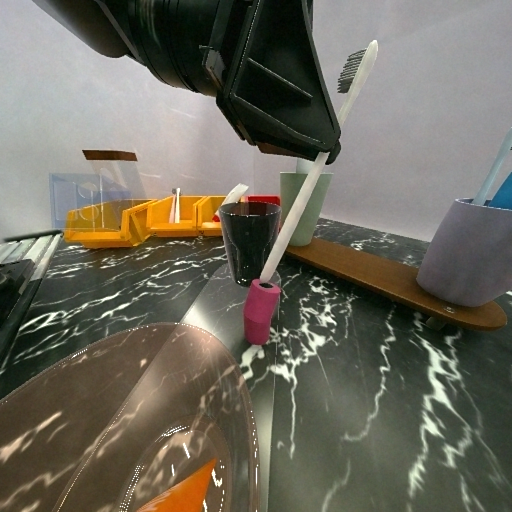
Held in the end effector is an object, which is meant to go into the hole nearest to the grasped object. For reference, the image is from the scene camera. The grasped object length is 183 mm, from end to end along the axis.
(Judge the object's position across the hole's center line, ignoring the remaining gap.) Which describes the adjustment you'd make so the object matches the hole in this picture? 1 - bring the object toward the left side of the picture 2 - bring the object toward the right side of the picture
2

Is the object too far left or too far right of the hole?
left

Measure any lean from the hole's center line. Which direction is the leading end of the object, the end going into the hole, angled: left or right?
left

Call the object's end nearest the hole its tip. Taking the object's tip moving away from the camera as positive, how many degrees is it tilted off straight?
5°

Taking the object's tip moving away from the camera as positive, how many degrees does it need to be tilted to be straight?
-5°

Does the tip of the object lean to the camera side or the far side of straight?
It leans to the far side, by 5°.
